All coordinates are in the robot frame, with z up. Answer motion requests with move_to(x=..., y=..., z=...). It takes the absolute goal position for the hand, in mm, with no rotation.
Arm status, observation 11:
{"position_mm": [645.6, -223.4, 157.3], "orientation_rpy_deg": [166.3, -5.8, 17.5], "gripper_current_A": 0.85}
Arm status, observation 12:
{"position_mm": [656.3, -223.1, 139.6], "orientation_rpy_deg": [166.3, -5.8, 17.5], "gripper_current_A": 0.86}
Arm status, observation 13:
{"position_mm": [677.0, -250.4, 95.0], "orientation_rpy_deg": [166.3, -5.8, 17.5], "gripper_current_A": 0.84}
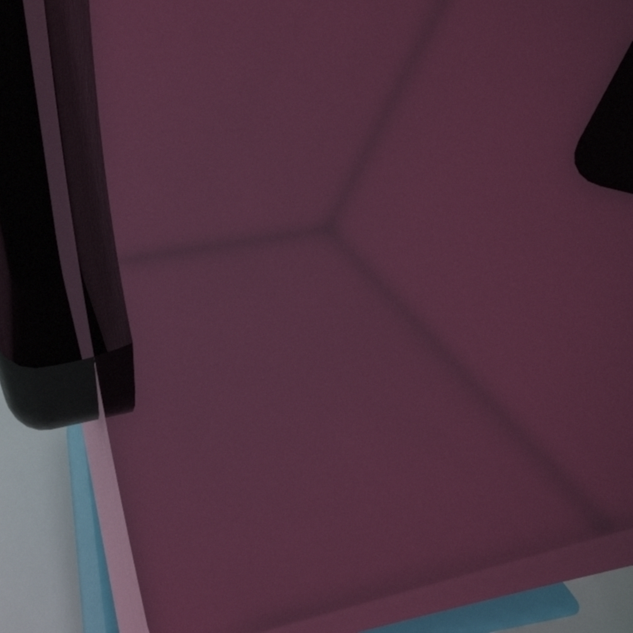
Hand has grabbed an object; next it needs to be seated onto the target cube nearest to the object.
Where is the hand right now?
[677.0, -250.4, 95.0]

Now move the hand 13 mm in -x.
move_to(x=664.0, y=-250.4, z=95.0)

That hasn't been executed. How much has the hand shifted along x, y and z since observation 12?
[20.7, -27.3, -44.6]
